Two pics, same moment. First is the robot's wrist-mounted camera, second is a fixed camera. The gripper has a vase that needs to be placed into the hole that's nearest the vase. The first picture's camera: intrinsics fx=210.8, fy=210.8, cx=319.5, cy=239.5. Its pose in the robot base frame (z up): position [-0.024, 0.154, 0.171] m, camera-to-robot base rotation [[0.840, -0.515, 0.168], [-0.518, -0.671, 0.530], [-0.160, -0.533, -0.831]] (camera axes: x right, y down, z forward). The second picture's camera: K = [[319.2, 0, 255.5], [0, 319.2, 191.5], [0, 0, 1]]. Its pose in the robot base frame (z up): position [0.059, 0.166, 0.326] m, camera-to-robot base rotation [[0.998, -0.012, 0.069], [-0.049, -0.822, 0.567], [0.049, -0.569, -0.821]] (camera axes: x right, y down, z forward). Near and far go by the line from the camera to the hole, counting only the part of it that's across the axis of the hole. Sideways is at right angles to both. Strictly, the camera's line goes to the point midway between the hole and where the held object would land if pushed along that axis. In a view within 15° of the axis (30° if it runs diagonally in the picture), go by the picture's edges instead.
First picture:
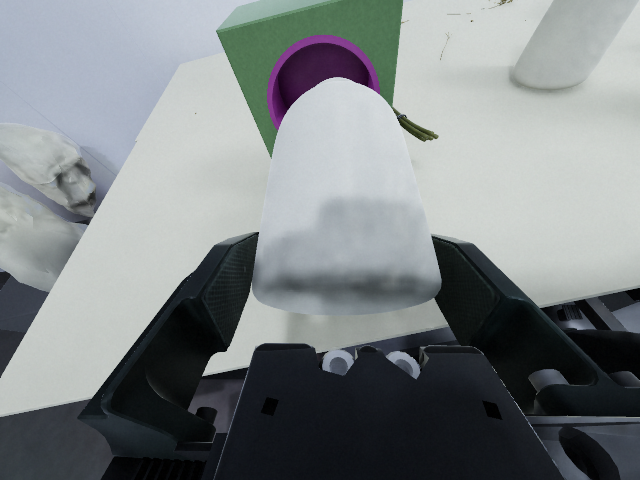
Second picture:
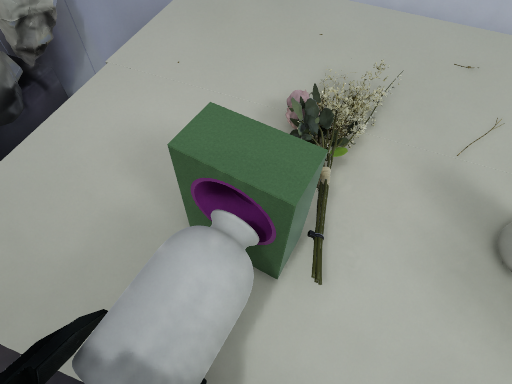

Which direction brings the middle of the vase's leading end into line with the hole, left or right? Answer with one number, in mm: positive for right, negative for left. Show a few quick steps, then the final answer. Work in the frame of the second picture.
Leading end at [235, 226], hole at [231, 213]
Gap along the axis ≈ 9.2 mm
Pushed straight in, it lands at [241, 218]
Its miss has a component of 10.2 px right
Scale that way ≈ 1.17 px/mm
Offset = 10.2 / 1.17 = 8.7 mm
Final answer: -8.7
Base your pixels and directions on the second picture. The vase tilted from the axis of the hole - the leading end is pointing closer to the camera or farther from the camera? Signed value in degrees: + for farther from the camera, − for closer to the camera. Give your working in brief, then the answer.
If it were straight, the vase would be seen about 66° from end-on
It's seen about 71° from end-on
Its back end leans 71 - 66 = 5° farther from the camera, so its leading end points closer to the camera
Final answer: -5
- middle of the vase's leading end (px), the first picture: [335, 112]
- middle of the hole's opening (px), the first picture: [323, 108]
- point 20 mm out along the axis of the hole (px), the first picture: [323, 122]
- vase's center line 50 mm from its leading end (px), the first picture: [337, 159]
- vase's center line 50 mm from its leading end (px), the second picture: [200, 278]
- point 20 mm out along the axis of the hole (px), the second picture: [219, 231]
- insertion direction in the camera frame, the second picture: [0.49, -0.70, 0.52]
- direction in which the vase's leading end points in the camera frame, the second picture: [0.51, -0.74, 0.45]
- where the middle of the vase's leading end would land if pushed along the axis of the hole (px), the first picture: [335, 106]
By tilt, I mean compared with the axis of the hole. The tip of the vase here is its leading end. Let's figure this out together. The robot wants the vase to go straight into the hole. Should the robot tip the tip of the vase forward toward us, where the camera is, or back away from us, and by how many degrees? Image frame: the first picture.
Back away from us, 5 degrees.
